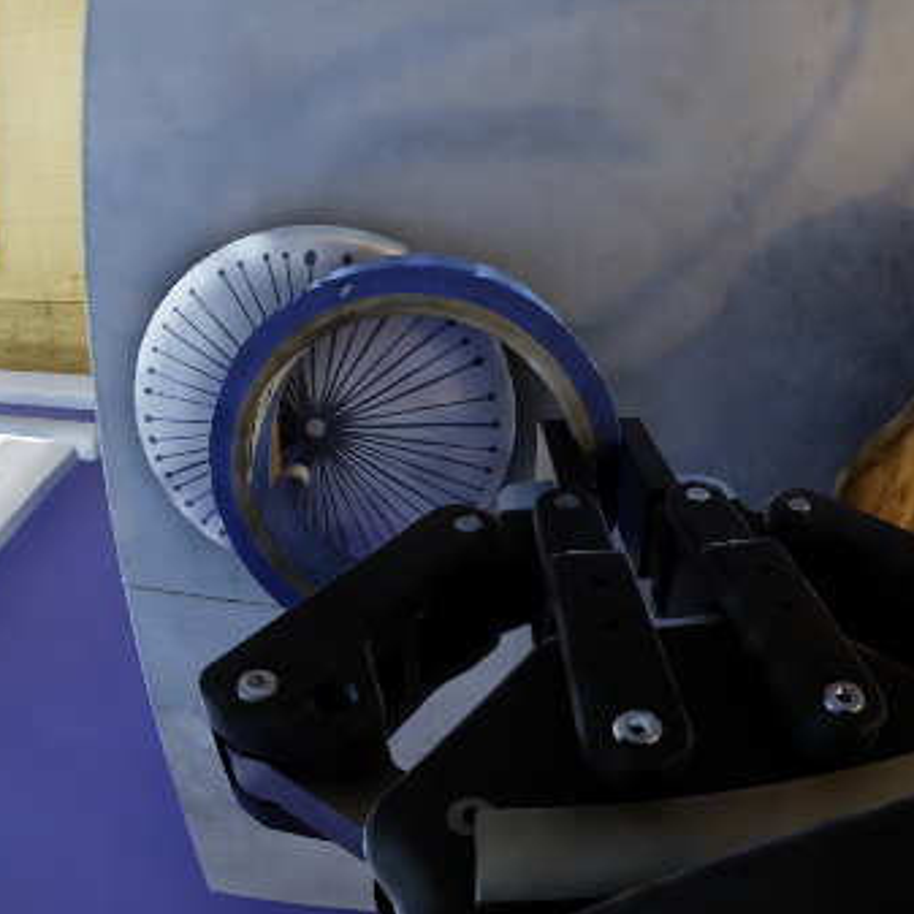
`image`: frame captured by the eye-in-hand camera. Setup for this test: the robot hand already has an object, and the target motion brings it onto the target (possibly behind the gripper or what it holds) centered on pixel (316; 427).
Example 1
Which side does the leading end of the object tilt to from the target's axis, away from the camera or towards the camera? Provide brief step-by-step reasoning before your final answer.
If it were straight, the object would be seen about 27° from end-on
It's seen about 21° from end-on
Its tail end leans 27 - 21 = 6° towards the camera, so its leading end points away from the camera
Final answer: away

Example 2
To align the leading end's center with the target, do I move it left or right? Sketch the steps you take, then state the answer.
Leading end at (417, 443), target at (316, 427)
Gap along the axis ≈ 6.9 mm
Pushed straight on, it lands at (418, 431)
Its miss has a component of 100.1 px right
Scale that way ≈ 3.82 px/mm
Offset = 100.1 / 3.82 = 26.2 mm
Final answer: left

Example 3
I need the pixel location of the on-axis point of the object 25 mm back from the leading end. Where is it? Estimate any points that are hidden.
(412, 483)

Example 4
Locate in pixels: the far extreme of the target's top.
(292, 579)

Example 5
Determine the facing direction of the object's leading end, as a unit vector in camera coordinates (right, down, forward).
[0.00, -0.24, 0.97]

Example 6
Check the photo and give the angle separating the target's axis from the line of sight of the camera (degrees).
28°
